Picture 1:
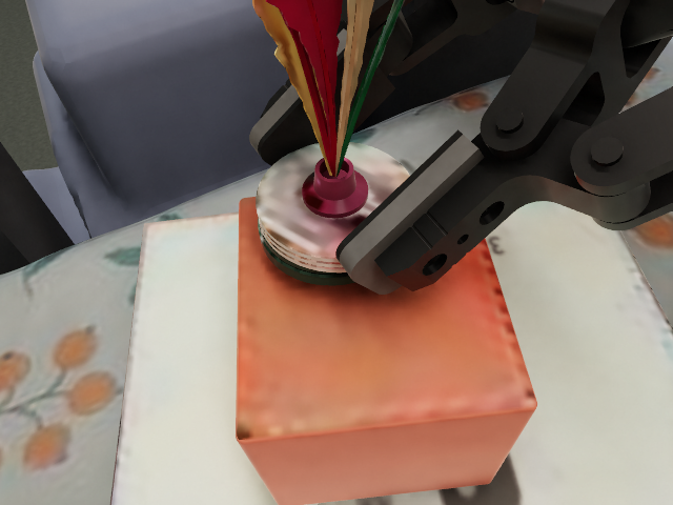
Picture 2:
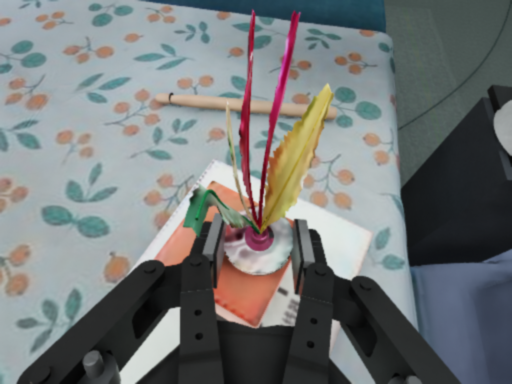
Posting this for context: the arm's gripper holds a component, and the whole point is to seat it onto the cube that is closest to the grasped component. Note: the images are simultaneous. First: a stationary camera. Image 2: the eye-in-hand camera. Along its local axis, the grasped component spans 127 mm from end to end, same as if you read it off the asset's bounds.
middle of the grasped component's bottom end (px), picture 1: (333, 226)
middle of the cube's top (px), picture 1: (367, 285)
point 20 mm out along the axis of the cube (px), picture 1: (365, 238)
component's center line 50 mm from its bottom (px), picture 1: (325, 61)
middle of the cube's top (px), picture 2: (231, 244)
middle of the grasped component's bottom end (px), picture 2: (259, 243)
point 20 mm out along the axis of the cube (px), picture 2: (229, 231)
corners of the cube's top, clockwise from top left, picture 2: (212, 178), (307, 226), (256, 327), (149, 262)
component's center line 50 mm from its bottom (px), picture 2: (263, 209)
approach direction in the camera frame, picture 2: [-0.02, 0.49, 0.87]
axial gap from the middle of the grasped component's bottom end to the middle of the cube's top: 6 mm
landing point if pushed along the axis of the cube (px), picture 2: (259, 246)
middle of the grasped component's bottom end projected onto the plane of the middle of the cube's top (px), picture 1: (334, 240)

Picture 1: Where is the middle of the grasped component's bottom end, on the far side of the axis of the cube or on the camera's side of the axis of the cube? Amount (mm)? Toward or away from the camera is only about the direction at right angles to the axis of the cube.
far side, 16 mm

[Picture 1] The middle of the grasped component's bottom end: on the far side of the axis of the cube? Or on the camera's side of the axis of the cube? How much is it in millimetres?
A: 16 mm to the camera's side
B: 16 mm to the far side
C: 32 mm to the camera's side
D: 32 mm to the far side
B

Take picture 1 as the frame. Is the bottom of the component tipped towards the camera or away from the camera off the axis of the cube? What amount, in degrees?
towards, 1 degree

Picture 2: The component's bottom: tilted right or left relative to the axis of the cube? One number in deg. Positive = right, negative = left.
0

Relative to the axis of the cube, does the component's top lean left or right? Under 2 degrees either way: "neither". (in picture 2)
neither
